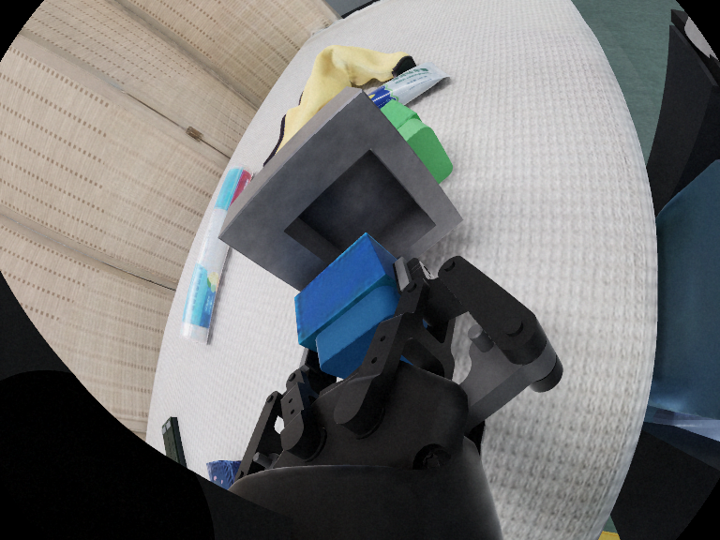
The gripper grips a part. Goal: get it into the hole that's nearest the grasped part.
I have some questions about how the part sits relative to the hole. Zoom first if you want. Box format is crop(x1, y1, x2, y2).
crop(150, 80, 490, 420)
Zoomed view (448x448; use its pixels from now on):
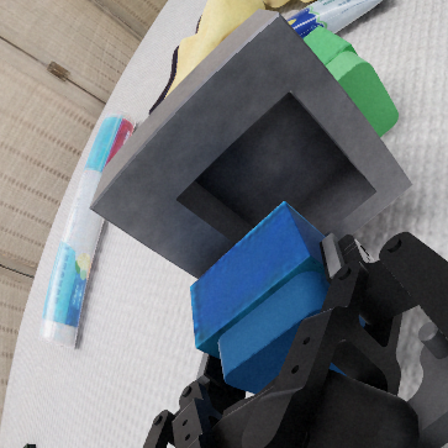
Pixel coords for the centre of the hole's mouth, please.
(282, 194)
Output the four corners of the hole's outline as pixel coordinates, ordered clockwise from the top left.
(175, 199), (290, 90), (377, 191), (276, 274)
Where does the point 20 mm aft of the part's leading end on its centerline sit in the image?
(289, 306)
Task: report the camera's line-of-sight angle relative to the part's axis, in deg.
45
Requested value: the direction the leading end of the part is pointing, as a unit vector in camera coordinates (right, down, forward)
[-0.22, -0.61, 0.76]
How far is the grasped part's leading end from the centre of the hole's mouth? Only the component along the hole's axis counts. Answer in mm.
4 mm
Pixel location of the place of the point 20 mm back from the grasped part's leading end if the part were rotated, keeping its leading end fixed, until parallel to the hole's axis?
(288, 306)
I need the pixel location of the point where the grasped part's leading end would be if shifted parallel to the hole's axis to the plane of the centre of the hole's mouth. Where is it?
(277, 272)
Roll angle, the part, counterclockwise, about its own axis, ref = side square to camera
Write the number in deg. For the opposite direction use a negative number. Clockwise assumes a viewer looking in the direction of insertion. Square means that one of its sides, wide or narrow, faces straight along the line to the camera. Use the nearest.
28
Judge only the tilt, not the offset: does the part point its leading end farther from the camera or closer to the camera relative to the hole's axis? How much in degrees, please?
0°
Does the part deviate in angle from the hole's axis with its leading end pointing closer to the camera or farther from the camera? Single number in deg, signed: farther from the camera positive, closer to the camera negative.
0
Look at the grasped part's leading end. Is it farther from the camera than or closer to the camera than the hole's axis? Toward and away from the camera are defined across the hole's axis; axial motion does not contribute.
farther
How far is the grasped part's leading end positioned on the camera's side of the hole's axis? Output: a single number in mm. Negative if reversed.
-42
